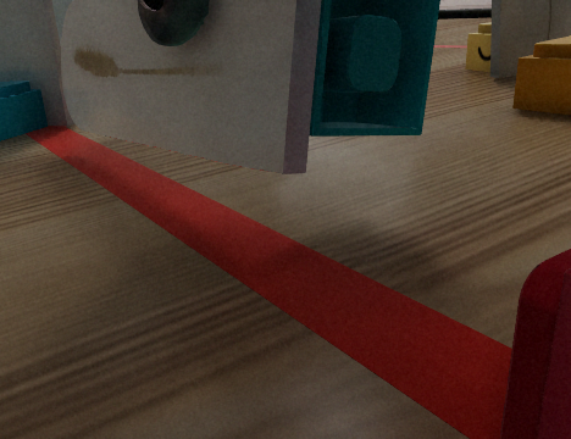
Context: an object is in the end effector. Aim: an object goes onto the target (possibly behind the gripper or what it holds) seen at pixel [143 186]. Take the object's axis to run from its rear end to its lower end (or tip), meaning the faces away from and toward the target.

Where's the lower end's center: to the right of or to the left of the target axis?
right
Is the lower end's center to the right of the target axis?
yes
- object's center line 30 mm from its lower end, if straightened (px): (126, 43)
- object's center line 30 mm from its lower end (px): (142, 43)
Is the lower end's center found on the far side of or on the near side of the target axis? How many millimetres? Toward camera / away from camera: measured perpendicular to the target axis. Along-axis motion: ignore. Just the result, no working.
far side, 0.7 mm
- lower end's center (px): (140, 144)
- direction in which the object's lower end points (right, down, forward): [-0.04, 0.97, 0.23]
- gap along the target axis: 13.4 mm
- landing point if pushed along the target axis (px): (145, 185)
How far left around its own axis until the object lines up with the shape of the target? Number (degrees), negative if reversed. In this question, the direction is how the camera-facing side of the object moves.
1
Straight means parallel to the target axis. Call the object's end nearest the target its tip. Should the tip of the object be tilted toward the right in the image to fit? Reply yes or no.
yes
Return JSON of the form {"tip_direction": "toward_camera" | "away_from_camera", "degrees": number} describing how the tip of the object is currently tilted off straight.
{"tip_direction": "toward_camera", "degrees": 7}
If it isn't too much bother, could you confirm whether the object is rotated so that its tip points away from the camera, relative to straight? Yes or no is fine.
No
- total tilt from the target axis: 12°
